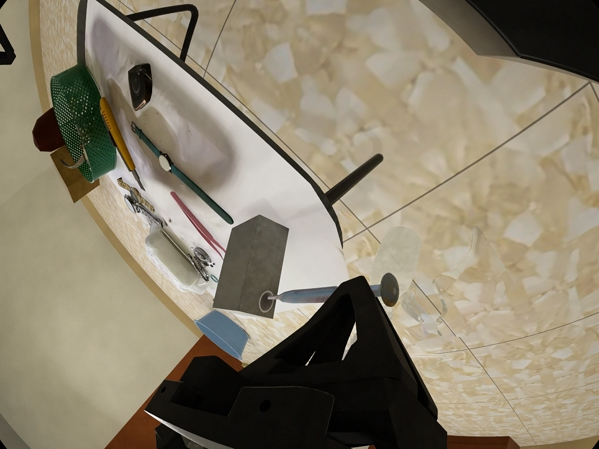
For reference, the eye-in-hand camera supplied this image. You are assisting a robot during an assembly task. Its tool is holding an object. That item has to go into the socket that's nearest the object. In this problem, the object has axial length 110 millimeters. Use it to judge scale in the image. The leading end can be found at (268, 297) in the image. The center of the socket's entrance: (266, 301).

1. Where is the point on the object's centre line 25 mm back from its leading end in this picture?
(286, 297)
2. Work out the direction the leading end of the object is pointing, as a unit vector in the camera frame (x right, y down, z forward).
[-0.63, 0.24, 0.74]
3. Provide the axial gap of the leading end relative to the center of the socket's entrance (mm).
0.2
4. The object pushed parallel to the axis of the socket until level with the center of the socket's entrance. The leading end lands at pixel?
(268, 297)
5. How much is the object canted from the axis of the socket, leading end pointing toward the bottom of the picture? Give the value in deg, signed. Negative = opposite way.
+0.2
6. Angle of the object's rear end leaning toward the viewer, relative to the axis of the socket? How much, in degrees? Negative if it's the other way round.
+1.2
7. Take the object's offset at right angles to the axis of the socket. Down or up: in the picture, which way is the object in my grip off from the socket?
up
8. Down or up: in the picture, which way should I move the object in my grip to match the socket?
down
